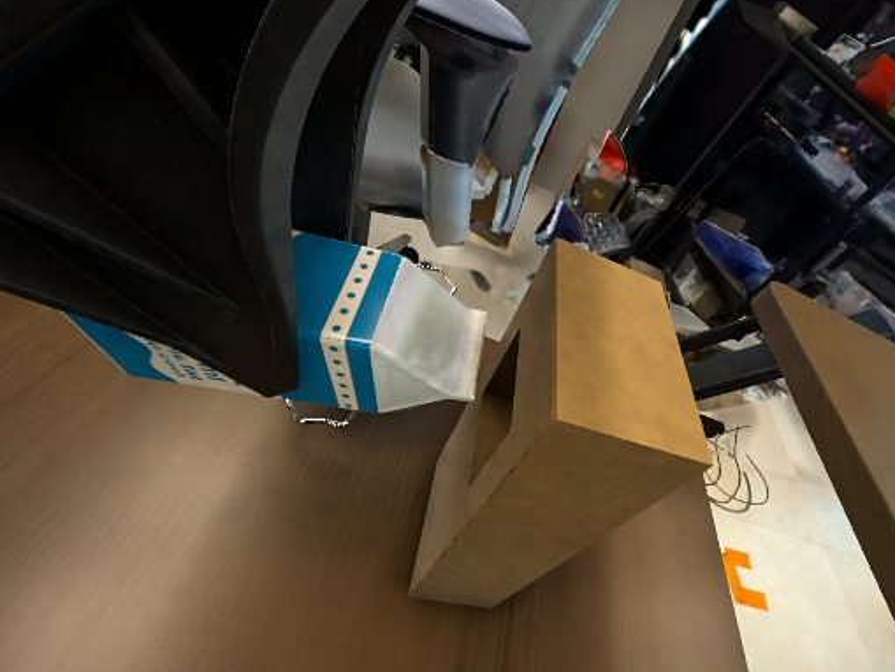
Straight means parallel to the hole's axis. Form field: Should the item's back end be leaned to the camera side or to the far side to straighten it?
The back end should be leaned 6.3° to the camera side.
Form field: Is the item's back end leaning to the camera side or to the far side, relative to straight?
The back end leans 6.3° to the far side.
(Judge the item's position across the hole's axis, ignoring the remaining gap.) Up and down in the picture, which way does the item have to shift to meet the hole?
Down
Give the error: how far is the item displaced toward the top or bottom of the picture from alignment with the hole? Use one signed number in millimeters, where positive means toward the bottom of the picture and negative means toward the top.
-15.8 mm
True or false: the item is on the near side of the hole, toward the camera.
False
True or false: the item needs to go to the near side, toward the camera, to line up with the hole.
True
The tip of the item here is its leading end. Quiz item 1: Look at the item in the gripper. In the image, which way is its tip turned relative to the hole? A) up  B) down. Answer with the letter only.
A
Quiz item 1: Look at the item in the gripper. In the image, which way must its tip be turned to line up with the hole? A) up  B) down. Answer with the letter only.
B
